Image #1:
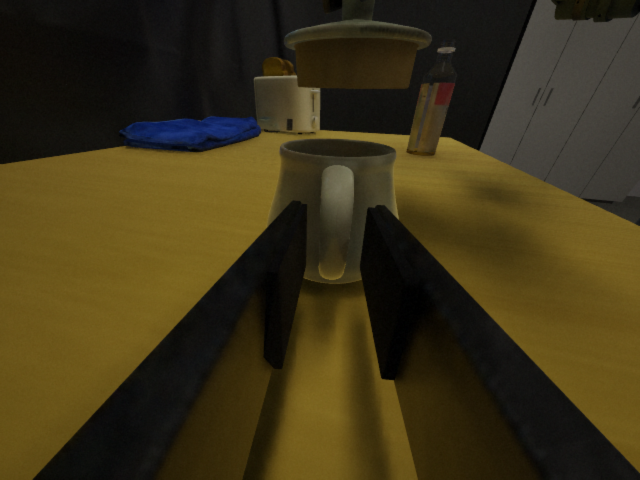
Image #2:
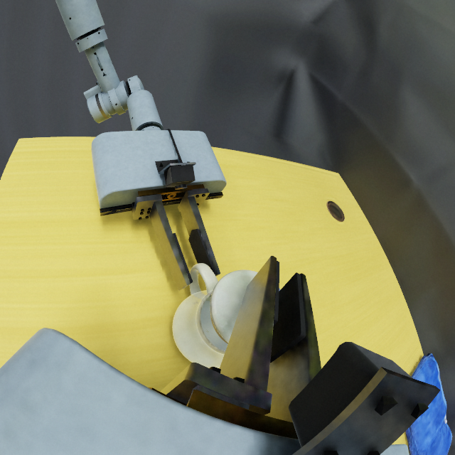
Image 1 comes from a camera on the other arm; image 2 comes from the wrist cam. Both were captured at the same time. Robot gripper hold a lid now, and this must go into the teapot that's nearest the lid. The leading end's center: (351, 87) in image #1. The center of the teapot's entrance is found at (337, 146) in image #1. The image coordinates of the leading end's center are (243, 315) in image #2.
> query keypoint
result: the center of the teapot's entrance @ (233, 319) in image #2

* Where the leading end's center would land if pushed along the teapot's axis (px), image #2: (228, 322)
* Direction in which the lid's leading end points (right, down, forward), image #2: [-0.38, 0.59, 0.71]
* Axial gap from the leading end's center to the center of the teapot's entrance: 27 mm

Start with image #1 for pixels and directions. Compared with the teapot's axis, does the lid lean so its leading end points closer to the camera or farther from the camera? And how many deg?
4 degrees farther

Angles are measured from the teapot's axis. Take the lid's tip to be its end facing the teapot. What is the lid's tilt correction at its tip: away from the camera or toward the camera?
The tip needs 4° toward the camera.
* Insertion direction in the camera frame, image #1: [-0.03, 0.85, 0.52]
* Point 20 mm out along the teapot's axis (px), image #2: (243, 314)
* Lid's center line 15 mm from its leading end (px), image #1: (355, 46)
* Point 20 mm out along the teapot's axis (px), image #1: (340, 103)
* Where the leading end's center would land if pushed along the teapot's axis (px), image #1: (346, 146)
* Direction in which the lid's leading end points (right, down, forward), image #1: [-0.01, 0.81, 0.58]

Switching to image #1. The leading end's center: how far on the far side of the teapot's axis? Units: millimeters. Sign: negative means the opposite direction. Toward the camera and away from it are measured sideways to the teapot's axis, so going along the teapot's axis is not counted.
1

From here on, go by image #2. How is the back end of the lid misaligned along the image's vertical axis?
Tilted up

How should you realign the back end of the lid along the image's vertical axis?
Tilt it down
